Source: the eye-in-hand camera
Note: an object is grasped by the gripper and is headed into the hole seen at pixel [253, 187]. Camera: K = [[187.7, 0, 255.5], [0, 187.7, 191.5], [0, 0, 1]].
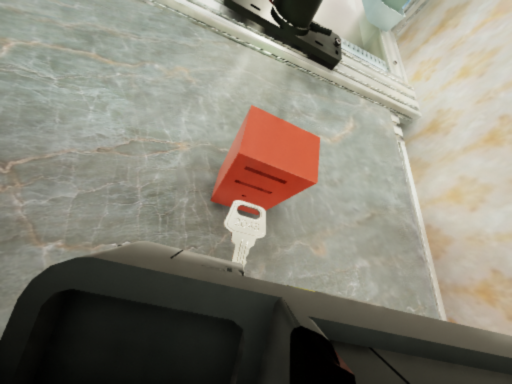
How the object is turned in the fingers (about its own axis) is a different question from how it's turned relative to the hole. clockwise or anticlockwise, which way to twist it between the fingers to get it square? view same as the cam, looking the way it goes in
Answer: anticlockwise

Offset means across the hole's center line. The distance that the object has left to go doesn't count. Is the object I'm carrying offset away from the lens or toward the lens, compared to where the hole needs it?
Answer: It's offset toward the lens.

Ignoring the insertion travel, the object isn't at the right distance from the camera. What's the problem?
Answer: It's too close to the camera.

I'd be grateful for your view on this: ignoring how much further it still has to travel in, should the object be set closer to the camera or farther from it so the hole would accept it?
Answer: farther
